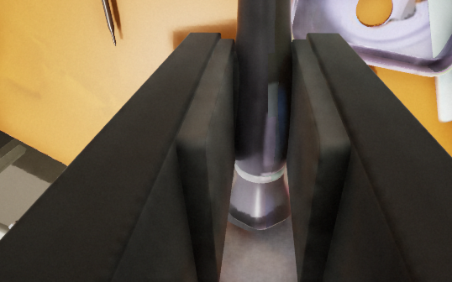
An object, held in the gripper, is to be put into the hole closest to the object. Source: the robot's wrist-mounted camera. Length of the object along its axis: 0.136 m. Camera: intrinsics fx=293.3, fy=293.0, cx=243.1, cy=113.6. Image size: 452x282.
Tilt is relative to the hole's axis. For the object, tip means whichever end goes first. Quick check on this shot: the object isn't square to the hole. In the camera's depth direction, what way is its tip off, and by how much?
Away from the camera, 4°
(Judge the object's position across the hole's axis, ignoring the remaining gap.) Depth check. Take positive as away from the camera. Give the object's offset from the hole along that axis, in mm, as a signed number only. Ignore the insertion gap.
-5.6
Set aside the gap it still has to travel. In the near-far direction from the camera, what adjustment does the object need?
Move it farther from the camera.
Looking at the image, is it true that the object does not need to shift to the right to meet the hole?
Yes
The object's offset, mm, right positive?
1.9 mm
